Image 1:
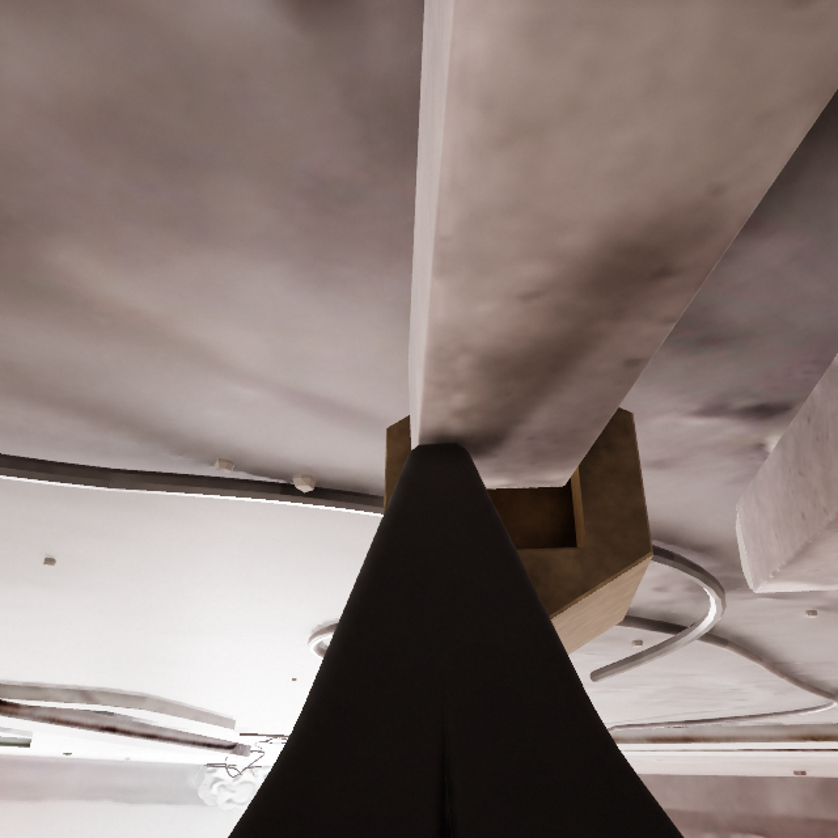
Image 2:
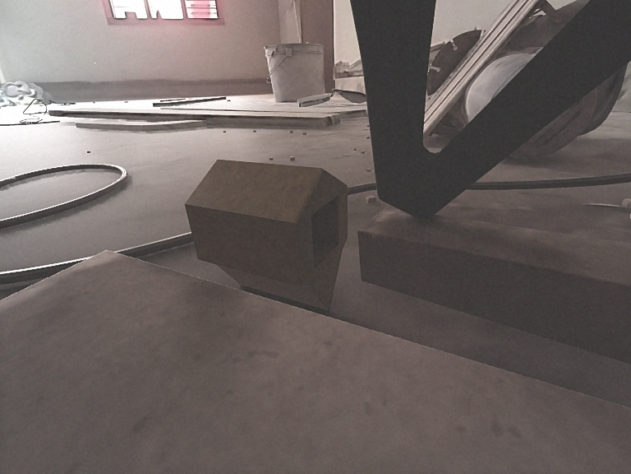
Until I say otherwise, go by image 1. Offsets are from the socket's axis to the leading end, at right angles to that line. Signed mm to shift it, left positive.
-2 mm

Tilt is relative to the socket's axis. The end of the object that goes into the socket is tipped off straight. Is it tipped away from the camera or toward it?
away

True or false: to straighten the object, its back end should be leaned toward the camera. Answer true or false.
false

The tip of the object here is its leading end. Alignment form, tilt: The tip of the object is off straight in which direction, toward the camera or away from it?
The tip is off straight by 4° away from the camera.

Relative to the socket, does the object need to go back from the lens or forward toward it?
Forward toward the lens, 2 mm.

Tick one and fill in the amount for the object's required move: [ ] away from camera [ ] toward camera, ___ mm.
Toward camera, 2 mm

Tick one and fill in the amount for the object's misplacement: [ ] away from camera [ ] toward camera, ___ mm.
Away from camera, 2 mm

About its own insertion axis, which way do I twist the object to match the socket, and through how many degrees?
Clockwise, through 2 degrees.

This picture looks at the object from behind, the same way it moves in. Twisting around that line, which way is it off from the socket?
Counterclockwise.

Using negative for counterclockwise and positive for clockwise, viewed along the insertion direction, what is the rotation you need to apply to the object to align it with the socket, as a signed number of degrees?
+2°

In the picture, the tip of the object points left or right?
left
